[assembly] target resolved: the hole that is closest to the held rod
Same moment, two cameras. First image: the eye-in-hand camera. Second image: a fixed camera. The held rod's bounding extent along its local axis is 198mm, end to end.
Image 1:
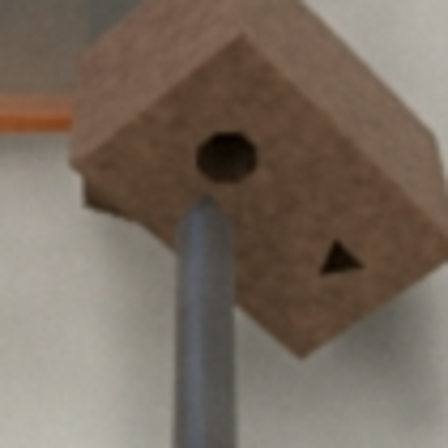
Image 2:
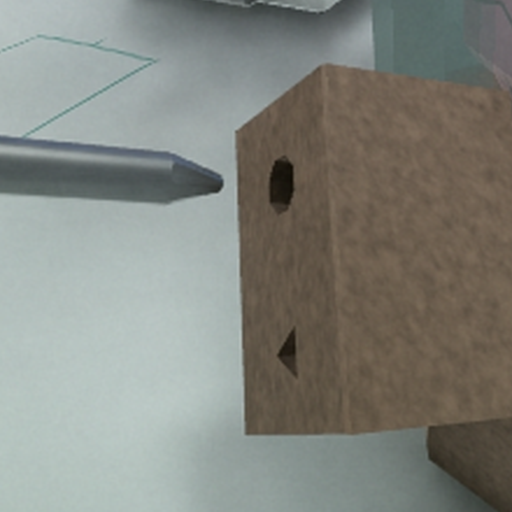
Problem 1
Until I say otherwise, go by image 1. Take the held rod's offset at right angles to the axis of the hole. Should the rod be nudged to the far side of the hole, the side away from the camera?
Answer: No
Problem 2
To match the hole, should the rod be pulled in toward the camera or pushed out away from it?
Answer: Pulled in
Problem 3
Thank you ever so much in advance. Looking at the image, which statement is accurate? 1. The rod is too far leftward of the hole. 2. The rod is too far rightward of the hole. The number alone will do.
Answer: 1
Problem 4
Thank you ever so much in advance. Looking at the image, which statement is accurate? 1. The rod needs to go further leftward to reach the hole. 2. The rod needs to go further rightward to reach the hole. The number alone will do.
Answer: 2
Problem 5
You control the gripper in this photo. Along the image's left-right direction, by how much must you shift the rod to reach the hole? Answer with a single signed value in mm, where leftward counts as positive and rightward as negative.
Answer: -3 mm
